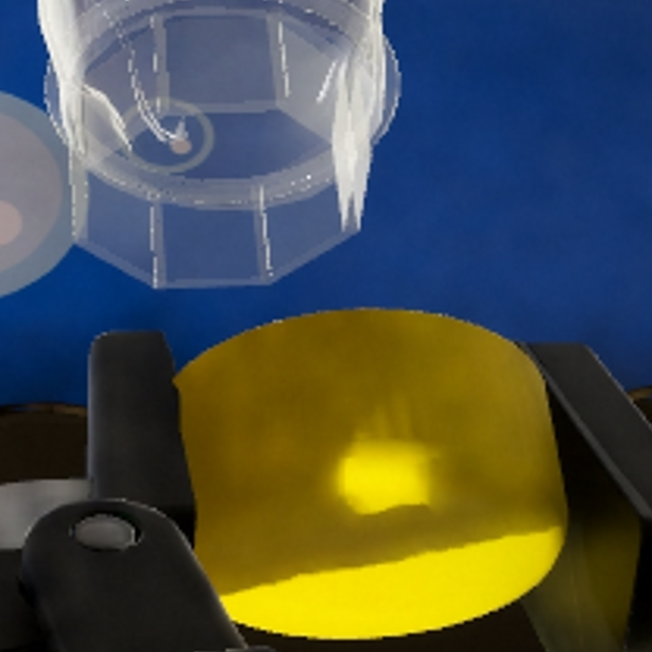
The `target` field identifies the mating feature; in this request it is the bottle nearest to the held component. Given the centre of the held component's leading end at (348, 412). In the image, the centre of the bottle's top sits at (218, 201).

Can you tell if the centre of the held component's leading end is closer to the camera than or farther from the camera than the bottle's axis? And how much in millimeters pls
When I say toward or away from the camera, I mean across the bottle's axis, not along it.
4.3 mm farther
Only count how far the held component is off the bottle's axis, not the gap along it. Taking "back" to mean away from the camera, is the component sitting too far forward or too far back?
too far back
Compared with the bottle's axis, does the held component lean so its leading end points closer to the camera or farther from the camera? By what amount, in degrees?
0 deg
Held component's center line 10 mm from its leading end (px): (359, 508)
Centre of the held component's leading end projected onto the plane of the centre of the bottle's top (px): (324, 216)
